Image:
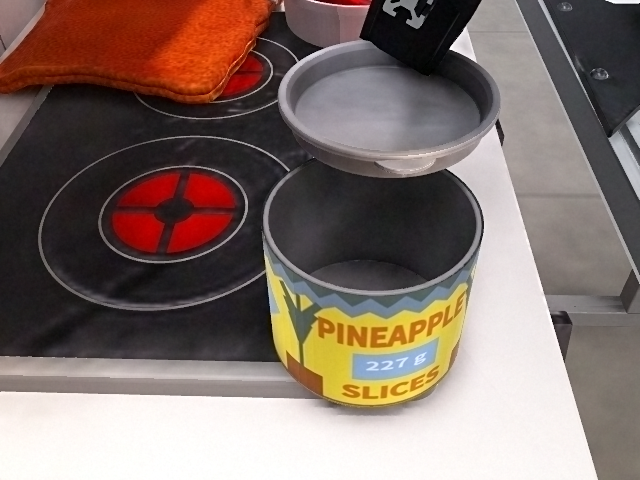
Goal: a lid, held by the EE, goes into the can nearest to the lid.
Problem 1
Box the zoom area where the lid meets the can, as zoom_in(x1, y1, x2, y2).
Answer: zoom_in(230, 0, 570, 340)
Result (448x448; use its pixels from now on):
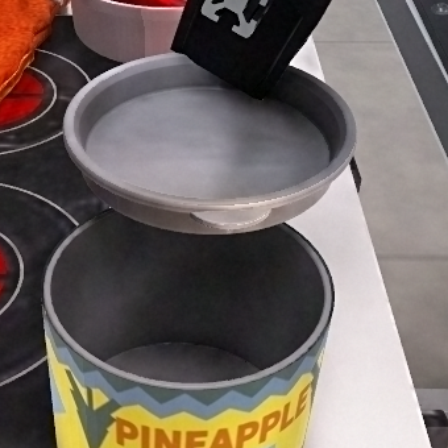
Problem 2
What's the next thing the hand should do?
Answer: Shift the lid 3 mm to the left and 28 mm toward the viewer. Then slide it straight in.
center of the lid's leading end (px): (206, 156)
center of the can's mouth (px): (186, 280)
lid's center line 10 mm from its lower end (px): (208, 117)
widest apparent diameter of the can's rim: 274 px
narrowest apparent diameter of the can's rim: 180 px
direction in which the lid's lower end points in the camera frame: [0.02, 0.72, 0.69]
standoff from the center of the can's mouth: 13 mm
